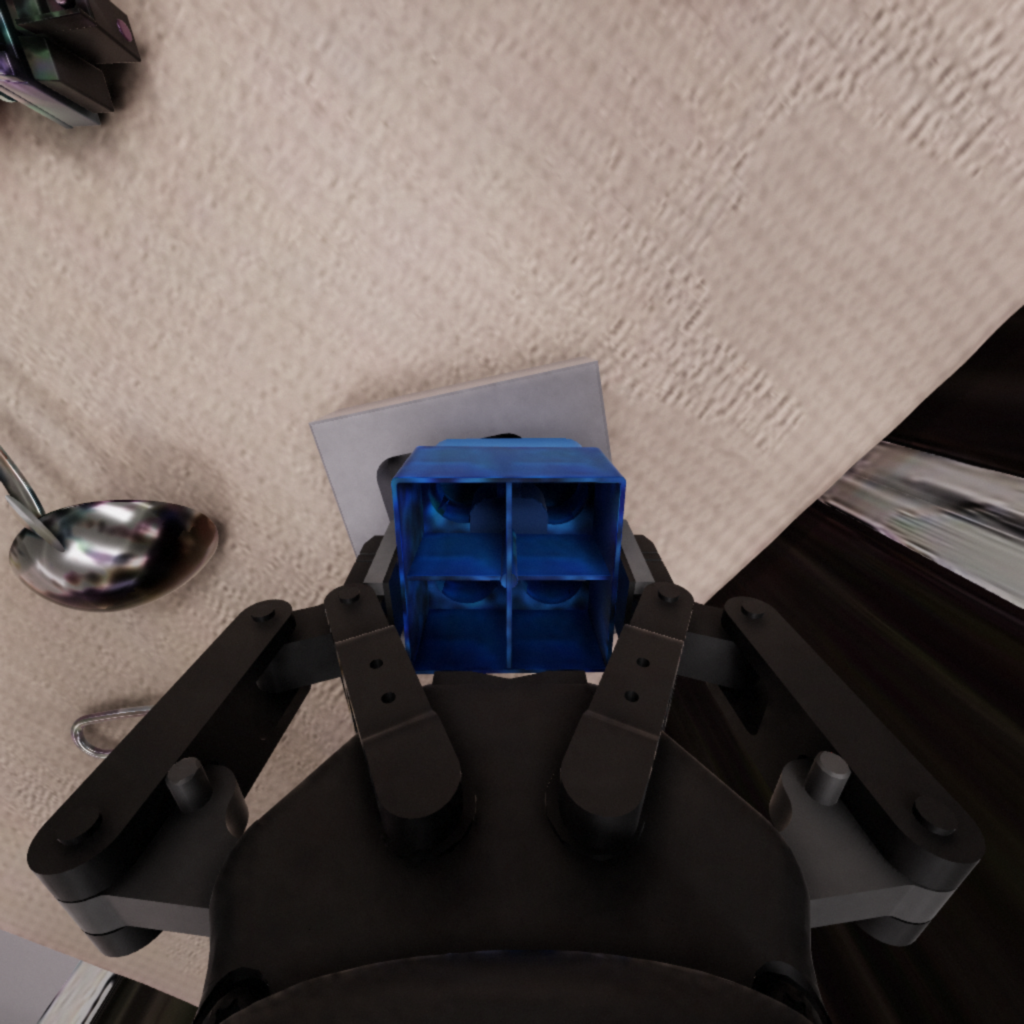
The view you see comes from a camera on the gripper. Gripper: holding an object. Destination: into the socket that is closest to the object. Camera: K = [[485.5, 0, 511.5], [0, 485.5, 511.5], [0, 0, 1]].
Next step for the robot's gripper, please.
Turn the object 12° anticlockwise, as seen from its rear end. Shift the object 16 mm to the left and 5 mm away from the viewer. Then guide it straight in.
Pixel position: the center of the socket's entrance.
(466, 519)
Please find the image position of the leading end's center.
(508, 514)
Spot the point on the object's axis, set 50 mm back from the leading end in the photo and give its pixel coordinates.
(509, 571)
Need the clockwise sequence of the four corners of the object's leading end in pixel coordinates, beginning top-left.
(429, 438), (587, 438), (579, 582), (437, 583)
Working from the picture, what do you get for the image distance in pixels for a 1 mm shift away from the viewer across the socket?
2.3
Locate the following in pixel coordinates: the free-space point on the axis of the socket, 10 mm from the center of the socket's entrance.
(464, 529)
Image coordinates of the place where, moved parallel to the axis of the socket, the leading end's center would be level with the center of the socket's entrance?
(508, 513)
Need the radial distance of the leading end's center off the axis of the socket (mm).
17 mm
